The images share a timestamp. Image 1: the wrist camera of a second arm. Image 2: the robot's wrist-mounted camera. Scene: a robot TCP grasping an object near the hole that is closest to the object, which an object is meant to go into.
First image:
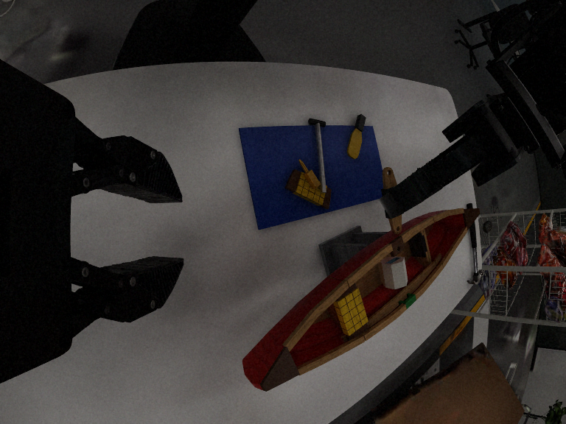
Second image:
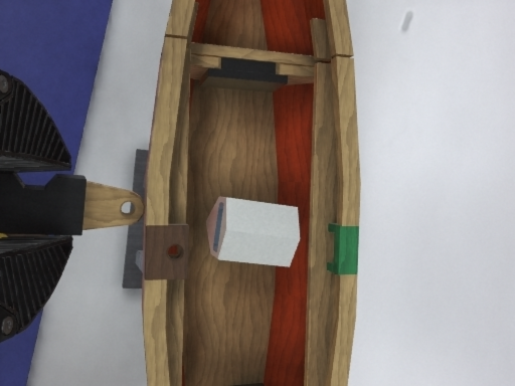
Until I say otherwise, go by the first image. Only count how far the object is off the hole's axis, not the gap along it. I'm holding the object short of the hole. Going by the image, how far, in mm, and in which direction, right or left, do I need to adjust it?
11.3 mm, left

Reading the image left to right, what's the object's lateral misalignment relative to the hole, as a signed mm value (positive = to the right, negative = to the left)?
+11.3 mm

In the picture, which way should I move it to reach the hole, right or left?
left

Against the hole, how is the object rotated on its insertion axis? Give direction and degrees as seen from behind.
Clockwise 9°

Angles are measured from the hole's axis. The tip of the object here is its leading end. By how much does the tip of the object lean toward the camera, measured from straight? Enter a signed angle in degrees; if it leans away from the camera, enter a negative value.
-8°

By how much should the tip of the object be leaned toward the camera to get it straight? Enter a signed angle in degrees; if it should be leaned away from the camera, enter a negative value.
8°

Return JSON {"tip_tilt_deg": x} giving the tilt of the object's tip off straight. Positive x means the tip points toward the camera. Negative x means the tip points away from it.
{"tip_tilt_deg": -8}

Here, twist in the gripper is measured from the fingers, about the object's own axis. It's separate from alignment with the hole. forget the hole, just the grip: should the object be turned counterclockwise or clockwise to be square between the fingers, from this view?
counterclockwise

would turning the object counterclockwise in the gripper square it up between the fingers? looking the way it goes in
yes

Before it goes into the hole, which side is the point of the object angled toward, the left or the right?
It's angled toward the left.

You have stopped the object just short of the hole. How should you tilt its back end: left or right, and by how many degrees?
Left, 3°

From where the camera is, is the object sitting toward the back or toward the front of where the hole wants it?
front
